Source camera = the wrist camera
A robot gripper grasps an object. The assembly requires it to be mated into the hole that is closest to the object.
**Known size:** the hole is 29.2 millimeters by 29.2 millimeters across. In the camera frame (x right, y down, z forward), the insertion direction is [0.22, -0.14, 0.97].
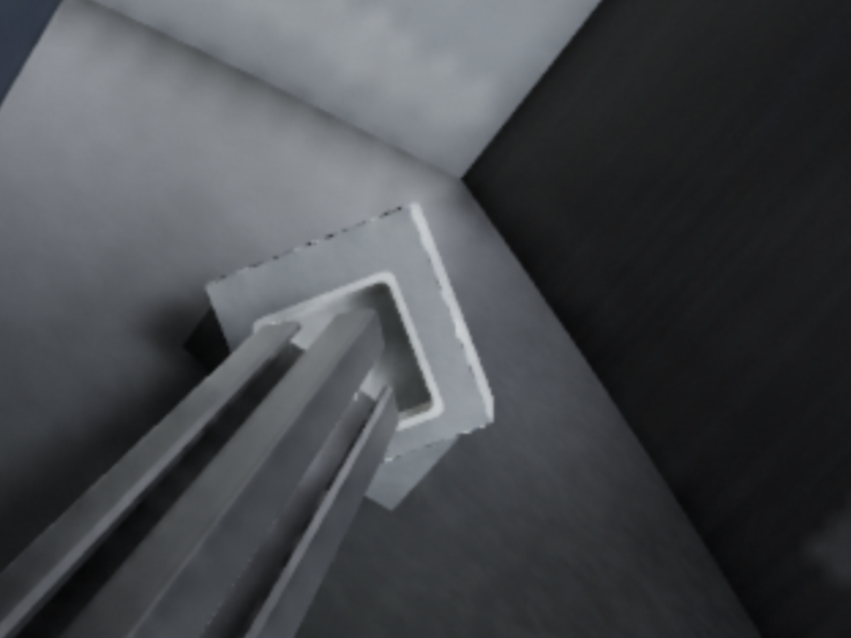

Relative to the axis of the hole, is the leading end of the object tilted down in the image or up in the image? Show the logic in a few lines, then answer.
Leading end at x=329, y=376
50 mm back along its center line: x=262, y=467
If it were straight, that would be at x=284, y=424
The difference has a component of 44.4 px down in the image
At about 6.09 px/mm, that's 44.4 / 6.09 = 7.3 mm
Its tail end leans asin(7.3 / 50) = 8° that way, so its leading end points up in the image
Answer: up
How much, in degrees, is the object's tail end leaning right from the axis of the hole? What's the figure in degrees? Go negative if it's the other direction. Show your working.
Leading end at x=329, y=376
50 mm back along its center line: x=262, y=467
If it were straight, that would be at x=284, y=424
The difference has a component of 22.1 px left
At about 6.13 px/mm, that's 22.1 / 6.13 = 3.6 mm
Its tail end leans asin(3.6 / 50) = 4° that way, so its leading end points right
Answer: -4
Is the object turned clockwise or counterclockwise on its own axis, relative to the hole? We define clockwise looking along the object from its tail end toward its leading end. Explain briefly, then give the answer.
Across its leading end, its midline runs from x=316, y=316 to x=341, y=435
Matched to the hole, that would run from x=305, y=319 to x=352, y=432
So it's rolled about 11° clockwise
Answer: clockwise
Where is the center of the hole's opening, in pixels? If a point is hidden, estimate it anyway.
x=347, y=367
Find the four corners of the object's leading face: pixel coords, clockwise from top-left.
x=256, y=326, x=377, y=307, x=401, y=427, x=283, y=442
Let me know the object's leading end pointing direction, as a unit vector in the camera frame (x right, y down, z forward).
[0.29, -0.28, 0.92]
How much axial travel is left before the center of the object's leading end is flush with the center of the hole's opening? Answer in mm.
Hard to tell from nearly end-on: roughly 0 to 21 mm. A side view would settle it.
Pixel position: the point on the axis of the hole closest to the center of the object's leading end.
x=338, y=378
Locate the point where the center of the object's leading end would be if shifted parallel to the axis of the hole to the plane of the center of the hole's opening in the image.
x=338, y=366
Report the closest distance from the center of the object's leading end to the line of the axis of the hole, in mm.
1.9 mm
